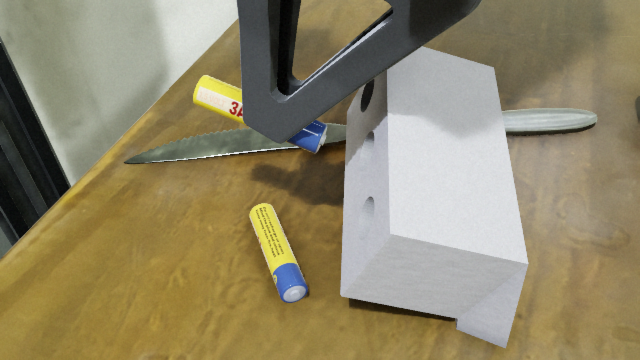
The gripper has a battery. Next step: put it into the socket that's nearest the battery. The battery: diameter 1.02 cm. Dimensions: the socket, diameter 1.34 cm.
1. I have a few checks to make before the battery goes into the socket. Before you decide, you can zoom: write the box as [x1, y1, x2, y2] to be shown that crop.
[230, 20, 440, 230]
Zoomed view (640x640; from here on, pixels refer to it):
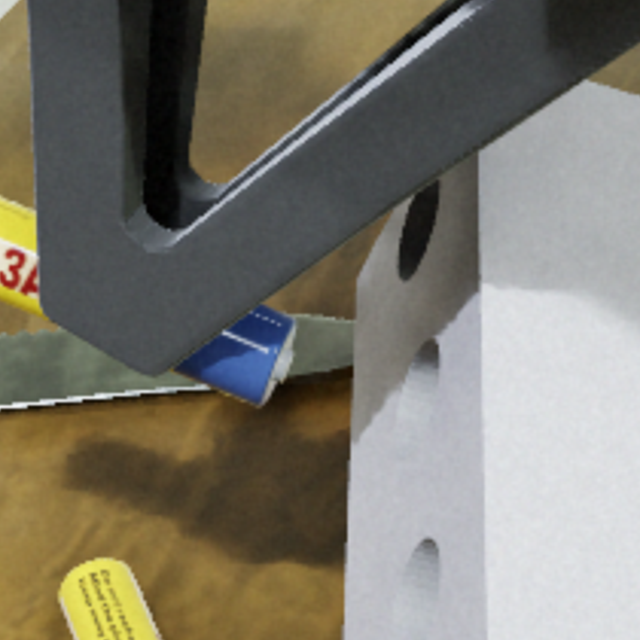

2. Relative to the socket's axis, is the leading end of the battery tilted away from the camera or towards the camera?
Towards

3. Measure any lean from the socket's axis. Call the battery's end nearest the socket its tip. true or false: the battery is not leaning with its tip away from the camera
true

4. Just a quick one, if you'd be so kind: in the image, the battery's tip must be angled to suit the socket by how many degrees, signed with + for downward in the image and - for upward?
-8°

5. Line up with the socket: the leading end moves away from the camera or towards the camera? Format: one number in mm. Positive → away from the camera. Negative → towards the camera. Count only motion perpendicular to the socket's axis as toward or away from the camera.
-0.1

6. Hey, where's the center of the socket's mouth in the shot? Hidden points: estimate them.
(416, 399)

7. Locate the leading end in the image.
(287, 367)

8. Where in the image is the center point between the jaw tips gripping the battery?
(117, 324)

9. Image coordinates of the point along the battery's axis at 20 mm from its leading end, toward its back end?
(113, 295)

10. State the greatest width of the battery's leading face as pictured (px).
97

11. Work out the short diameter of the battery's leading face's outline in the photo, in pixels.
9

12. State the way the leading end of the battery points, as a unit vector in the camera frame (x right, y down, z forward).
[0.92, 0.38, -0.08]

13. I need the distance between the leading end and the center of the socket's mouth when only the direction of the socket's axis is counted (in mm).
14.5

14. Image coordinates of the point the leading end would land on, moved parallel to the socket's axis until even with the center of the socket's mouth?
(416, 399)
